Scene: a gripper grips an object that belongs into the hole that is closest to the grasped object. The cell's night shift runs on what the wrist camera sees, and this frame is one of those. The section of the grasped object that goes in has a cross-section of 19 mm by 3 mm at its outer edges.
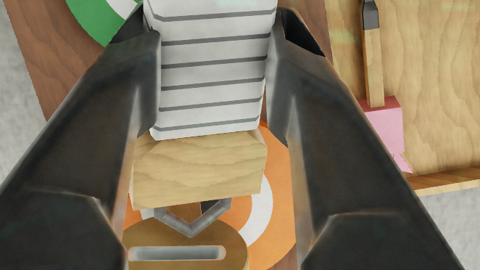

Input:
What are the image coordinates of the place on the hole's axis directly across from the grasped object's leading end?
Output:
(175, 245)

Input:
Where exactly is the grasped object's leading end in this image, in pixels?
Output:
(190, 235)

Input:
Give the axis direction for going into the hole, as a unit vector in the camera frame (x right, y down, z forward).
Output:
[0.04, 0.89, 0.45]

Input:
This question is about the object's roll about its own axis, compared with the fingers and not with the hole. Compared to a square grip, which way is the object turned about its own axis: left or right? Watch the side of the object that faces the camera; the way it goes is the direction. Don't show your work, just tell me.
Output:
Right

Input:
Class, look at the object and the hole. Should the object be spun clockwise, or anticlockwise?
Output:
clockwise

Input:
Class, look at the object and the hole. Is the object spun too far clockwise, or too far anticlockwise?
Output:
anticlockwise

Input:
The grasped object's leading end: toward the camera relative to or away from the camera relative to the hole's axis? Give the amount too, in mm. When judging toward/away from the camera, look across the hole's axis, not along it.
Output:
3.7 mm away

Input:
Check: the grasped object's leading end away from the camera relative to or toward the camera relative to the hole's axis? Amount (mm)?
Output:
3.7 mm away

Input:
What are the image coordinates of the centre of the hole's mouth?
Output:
(176, 253)

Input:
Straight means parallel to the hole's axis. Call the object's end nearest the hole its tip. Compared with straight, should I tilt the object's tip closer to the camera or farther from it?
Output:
Closer to the camera.

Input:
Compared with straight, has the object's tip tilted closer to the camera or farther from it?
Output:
Farther from the camera.

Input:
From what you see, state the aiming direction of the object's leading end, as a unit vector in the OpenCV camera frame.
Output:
[-0.07, 0.77, 0.63]

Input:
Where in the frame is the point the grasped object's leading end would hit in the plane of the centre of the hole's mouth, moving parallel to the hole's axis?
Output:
(191, 242)

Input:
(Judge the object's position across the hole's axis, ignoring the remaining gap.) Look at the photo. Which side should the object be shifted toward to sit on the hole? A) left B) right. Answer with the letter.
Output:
A

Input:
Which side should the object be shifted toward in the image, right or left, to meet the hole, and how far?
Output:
Left, 3.8 mm

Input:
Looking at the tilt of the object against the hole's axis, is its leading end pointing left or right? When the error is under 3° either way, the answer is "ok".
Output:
Left

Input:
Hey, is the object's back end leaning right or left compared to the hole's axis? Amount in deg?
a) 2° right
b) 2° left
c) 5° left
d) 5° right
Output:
d

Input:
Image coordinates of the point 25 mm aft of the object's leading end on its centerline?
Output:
(196, 160)

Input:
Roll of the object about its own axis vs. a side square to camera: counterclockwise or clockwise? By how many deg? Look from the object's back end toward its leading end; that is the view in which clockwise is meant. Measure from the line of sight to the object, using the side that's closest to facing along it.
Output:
17° counterclockwise

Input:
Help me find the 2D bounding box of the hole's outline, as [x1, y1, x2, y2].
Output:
[133, 246, 219, 260]
